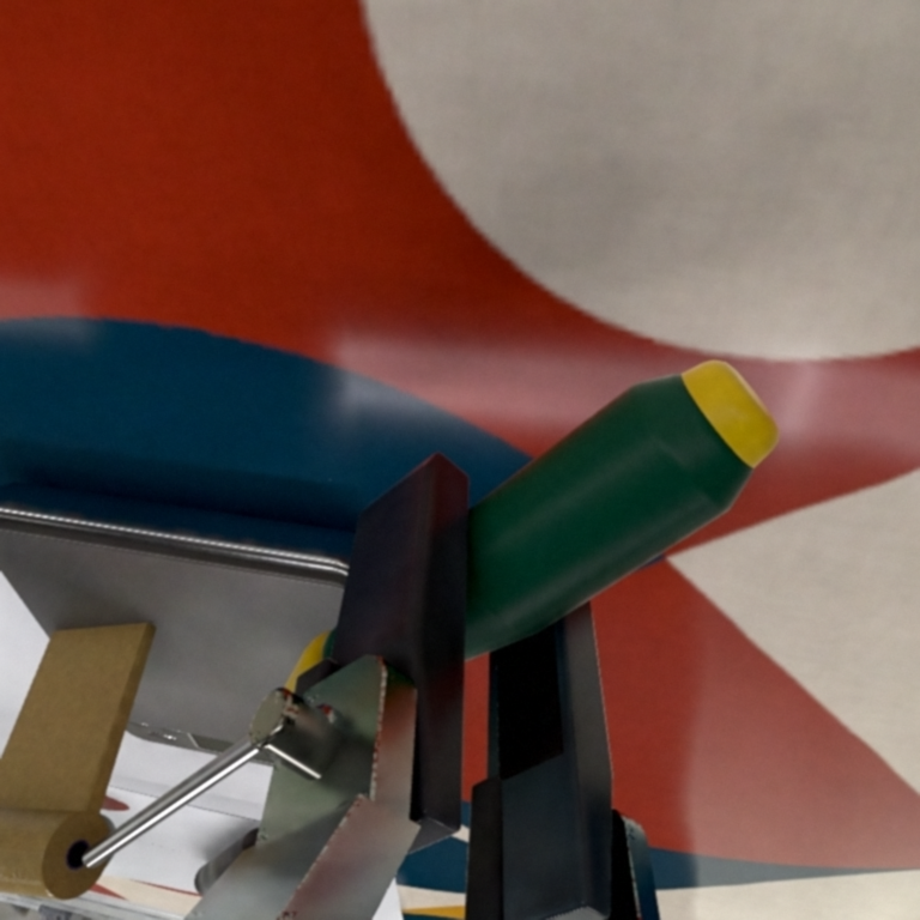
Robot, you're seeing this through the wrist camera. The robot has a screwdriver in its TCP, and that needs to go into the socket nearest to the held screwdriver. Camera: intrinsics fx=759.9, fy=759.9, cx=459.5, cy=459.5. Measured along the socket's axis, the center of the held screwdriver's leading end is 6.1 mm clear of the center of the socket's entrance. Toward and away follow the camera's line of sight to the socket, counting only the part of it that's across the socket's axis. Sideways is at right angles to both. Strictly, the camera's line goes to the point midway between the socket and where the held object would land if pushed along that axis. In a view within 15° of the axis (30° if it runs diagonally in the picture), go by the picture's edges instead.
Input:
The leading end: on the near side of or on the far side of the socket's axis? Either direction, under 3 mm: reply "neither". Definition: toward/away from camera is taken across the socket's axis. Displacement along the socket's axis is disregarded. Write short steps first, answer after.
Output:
Leading end at (90,859), socket at (78,854)
Gap along the axis ≈ 6.1 mm
Pushed straight in, it lands at (71,857)
Its miss has a component of 5.5 px to the near side
Scale that way ≈ 3.63 px/mm
Offset = 5.5 / 3.63 = 1.5 mm
Final answer: neither

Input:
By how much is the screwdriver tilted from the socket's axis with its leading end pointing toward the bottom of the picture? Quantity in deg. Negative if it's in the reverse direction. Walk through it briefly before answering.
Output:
Leading end at (90,859)
50 mm back along its center line: (222,766)
If it were straight, that would be at (265,875)
The difference has a component of 102.3 px toward the top of the picture
At about 5.69 px/mm, that's 102.3 / 5.69 = 18.0 mm
Its rear end leans asin(18.0 / 50) = 21° that way, so its leading end points toward the bottom of the picture
Final answer: 21

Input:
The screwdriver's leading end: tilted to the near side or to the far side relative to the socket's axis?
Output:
far side

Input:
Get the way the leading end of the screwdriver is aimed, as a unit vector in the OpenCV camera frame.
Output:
[-0.72, 0.57, 0.40]
